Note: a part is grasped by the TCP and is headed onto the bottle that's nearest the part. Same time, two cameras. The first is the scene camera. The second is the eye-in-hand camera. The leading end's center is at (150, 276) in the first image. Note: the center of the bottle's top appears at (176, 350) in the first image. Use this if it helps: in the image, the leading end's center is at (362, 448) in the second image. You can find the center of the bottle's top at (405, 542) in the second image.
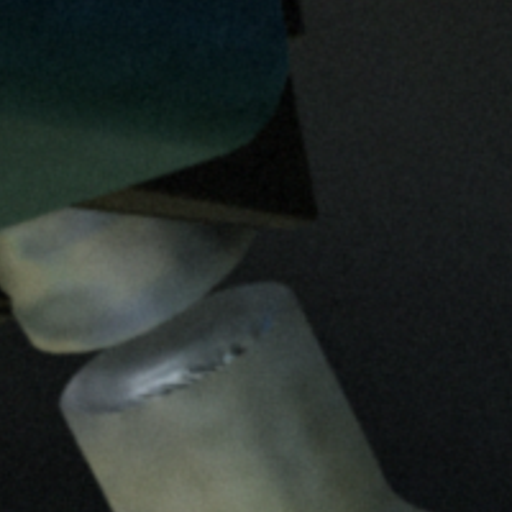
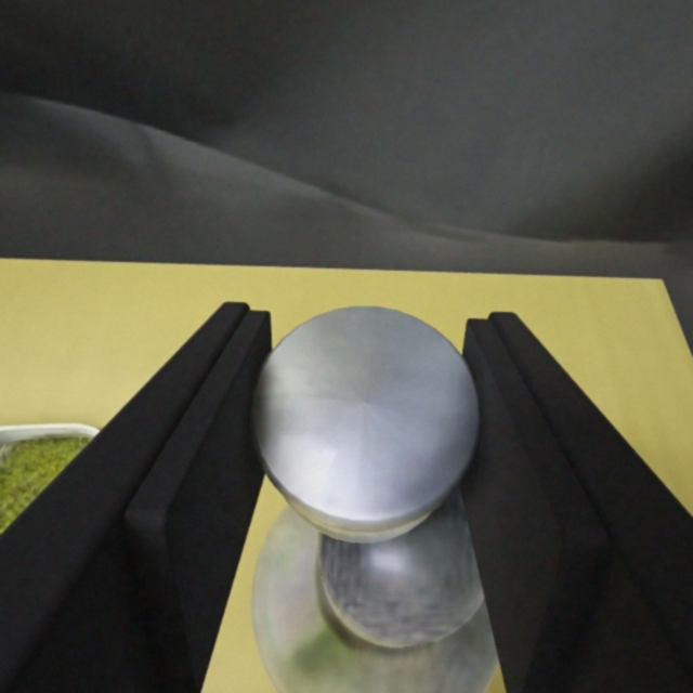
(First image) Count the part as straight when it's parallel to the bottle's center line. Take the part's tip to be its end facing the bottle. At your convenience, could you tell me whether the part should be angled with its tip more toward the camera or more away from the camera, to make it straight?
Toward

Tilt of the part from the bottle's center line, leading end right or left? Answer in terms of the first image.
right

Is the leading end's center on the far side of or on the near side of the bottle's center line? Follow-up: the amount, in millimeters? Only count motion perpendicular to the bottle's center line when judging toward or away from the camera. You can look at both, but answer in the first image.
15.2 mm to the far side

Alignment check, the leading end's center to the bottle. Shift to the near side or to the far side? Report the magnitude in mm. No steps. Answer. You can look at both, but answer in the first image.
15.2 mm to the near side
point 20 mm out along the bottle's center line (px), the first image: (91, 185)
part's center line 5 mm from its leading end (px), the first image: (127, 239)
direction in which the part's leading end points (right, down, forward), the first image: [0.49, 0.77, 0.40]
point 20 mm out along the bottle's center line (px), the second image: (424, 509)
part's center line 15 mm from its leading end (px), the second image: (364, 420)
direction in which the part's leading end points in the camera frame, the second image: [0.01, 0.43, 0.90]
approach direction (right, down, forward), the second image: [-0.01, 0.53, 0.85]
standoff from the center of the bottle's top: 3.8 mm
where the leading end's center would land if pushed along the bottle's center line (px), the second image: (361, 456)
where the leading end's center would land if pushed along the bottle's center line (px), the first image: (166, 307)
